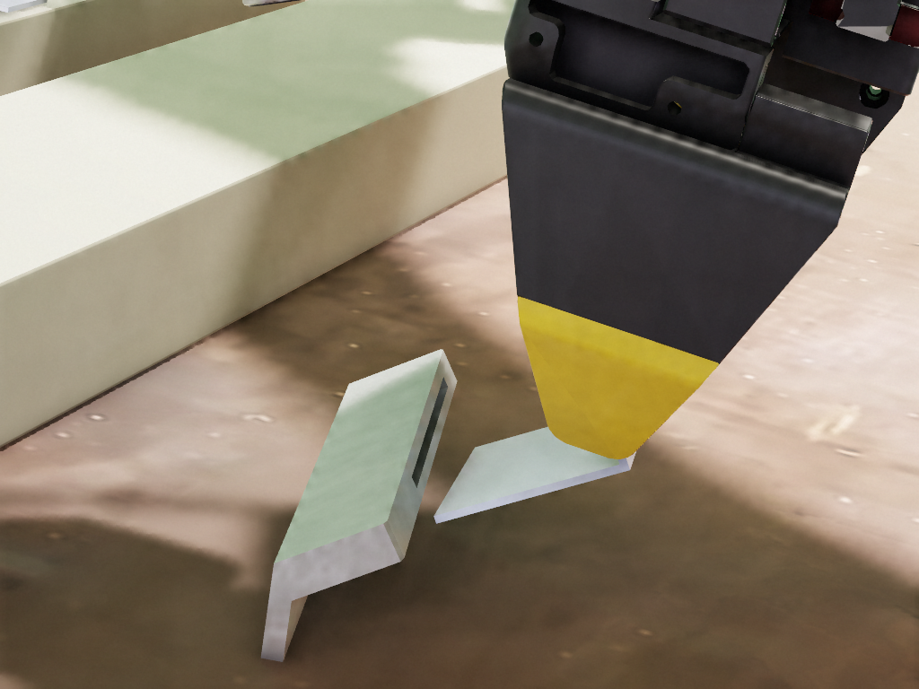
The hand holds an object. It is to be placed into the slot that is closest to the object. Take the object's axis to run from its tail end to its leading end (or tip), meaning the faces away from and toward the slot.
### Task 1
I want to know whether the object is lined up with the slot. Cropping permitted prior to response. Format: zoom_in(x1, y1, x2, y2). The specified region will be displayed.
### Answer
zoom_in(280, 259, 710, 689)
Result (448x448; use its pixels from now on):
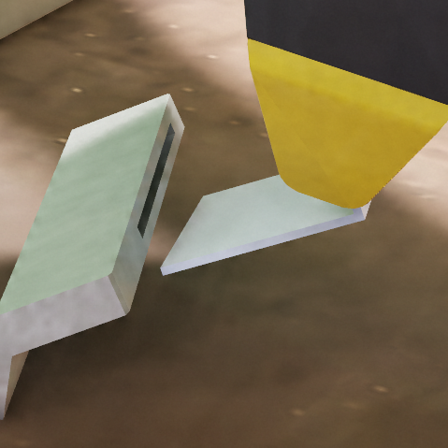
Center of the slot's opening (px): (157, 177)
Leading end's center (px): (184, 233)
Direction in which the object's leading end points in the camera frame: [-0.94, 0.28, 0.19]
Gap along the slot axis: 1.8 mm
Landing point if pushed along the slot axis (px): (175, 237)
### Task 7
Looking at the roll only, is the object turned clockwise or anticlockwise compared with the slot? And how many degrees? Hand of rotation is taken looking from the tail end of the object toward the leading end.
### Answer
Clockwise, 8 degrees
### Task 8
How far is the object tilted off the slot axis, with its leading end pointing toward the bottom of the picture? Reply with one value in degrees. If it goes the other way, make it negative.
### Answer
-4
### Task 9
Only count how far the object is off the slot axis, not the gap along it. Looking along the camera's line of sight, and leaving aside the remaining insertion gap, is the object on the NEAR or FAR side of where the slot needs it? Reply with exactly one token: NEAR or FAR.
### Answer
NEAR
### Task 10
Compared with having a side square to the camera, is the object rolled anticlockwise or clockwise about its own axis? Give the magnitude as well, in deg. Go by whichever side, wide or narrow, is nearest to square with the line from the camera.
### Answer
Anticlockwise, 11 degrees
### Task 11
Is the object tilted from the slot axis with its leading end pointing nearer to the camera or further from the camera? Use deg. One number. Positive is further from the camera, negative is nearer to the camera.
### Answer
-1
